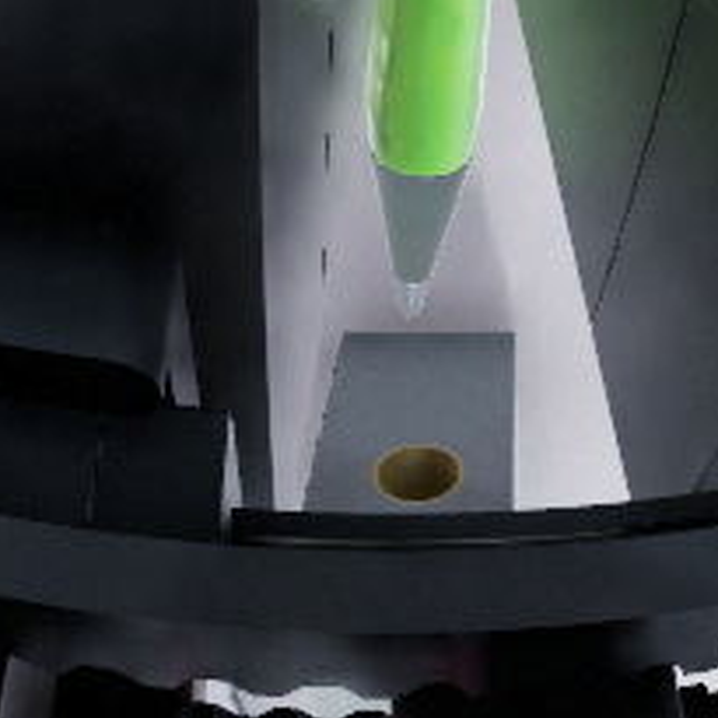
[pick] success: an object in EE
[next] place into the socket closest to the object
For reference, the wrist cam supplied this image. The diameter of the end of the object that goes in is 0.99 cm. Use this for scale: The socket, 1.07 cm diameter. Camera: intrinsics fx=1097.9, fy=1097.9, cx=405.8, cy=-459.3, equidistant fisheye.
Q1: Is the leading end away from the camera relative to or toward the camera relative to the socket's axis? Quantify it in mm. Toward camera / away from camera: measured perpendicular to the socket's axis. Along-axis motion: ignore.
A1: 2.4 mm away

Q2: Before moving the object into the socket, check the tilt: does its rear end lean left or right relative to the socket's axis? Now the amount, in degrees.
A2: 6° right

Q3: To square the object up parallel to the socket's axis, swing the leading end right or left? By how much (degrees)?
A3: 6° right

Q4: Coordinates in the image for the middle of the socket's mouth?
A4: [417, 473]

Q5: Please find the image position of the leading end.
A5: [408, 320]

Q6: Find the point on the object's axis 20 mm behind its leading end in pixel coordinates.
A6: [418, 193]

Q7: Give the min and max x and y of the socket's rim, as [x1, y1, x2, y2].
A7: [376, 446, 459, 501]

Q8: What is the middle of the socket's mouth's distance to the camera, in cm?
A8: 15.9 cm

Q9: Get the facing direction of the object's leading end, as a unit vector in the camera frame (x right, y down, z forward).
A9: [-0.05, 1.00, 0.01]

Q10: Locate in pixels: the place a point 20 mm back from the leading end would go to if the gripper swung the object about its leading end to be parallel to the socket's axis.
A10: [398, 190]

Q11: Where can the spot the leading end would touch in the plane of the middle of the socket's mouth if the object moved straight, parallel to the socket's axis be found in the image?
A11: [421, 460]
